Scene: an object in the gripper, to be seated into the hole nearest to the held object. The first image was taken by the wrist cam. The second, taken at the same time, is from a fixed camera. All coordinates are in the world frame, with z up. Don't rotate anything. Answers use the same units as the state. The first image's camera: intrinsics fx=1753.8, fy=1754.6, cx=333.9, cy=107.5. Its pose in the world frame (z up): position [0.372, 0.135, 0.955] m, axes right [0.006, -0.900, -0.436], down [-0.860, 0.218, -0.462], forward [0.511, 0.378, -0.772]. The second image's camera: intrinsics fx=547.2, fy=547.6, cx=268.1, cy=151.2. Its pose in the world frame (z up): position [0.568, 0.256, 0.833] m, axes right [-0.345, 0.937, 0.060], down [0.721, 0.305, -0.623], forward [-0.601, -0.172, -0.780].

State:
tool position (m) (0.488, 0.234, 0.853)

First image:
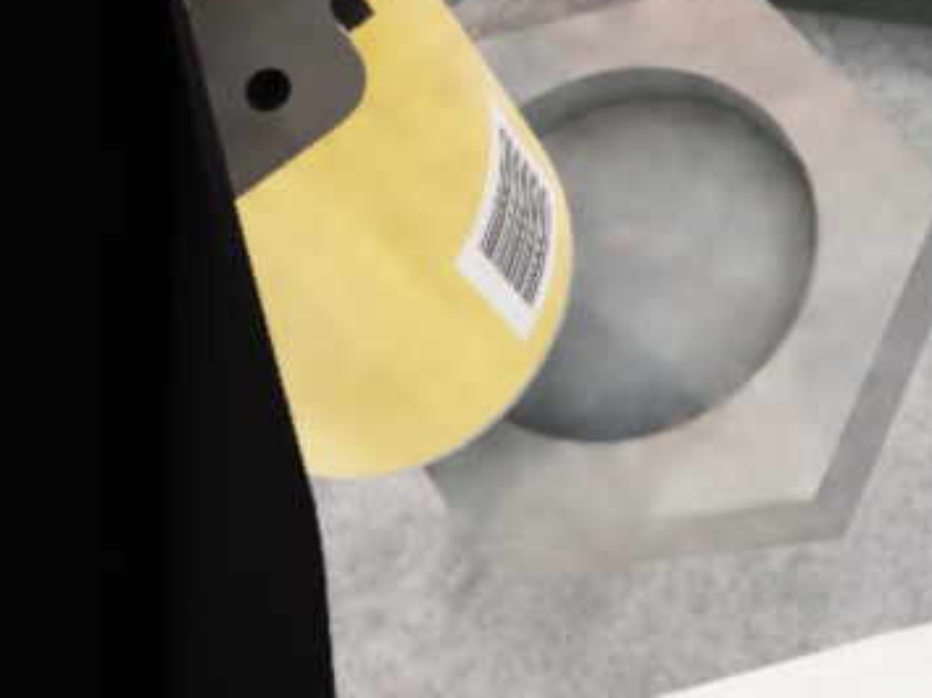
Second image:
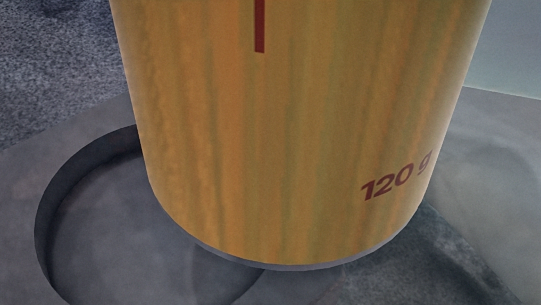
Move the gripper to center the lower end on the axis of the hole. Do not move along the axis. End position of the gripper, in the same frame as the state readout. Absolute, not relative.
(0.499, 0.203, 0.853)
